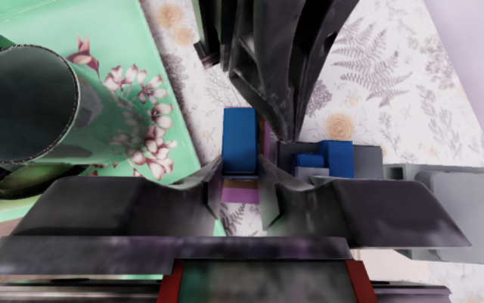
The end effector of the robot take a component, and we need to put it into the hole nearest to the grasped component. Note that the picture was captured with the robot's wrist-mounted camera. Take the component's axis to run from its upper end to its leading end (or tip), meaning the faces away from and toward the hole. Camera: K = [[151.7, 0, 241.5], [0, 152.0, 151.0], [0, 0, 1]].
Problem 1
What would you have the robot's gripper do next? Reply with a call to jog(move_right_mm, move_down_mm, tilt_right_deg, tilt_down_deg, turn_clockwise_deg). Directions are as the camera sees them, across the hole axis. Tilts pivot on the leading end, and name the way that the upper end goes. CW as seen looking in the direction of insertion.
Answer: jog(3.7, 1.5, 1, 10, 2)

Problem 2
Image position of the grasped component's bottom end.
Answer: [240, 146]

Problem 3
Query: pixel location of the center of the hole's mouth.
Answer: [244, 149]

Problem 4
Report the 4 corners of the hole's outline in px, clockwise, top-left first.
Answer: [230, 118], [261, 120], [259, 181], [226, 179]

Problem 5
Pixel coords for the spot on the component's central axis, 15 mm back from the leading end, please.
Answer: [240, 141]

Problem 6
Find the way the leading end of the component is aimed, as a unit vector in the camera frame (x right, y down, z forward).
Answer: [0.02, 0.29, 0.96]

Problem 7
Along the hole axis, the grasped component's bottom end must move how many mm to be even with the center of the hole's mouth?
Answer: Can't tell exactly from nearly end-on: roughly 4 to 21 mm. A look from the side would help.
